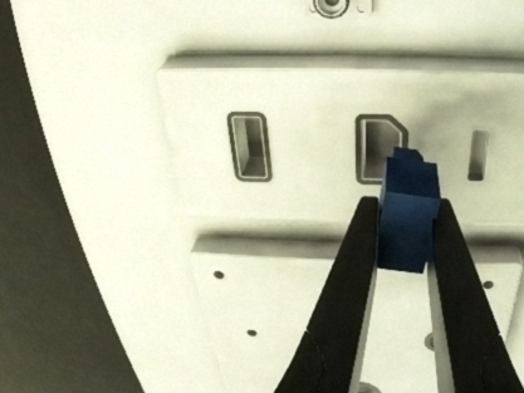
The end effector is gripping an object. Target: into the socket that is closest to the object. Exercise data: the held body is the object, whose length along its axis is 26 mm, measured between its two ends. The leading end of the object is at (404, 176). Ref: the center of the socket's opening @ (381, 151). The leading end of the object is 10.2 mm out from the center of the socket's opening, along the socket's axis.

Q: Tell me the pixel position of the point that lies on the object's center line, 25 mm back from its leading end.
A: (405, 231)
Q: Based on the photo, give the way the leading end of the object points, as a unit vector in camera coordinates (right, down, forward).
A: [0.05, -0.46, 0.89]
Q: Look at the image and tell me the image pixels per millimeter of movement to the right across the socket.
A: 3.6
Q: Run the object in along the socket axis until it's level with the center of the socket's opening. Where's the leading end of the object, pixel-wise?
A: (404, 155)
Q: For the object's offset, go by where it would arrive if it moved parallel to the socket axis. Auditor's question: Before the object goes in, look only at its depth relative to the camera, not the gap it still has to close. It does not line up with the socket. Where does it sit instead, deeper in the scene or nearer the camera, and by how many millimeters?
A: Deeper in the scene, 1 mm
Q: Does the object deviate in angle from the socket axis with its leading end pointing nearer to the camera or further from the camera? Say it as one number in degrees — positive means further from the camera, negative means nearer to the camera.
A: 4.3
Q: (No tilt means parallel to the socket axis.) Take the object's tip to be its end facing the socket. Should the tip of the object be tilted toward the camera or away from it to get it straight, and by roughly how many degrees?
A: Toward the camera, 4.3°
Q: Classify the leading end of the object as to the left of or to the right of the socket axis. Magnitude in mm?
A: right, 6 mm
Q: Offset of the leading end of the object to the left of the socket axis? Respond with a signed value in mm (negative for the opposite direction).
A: -6
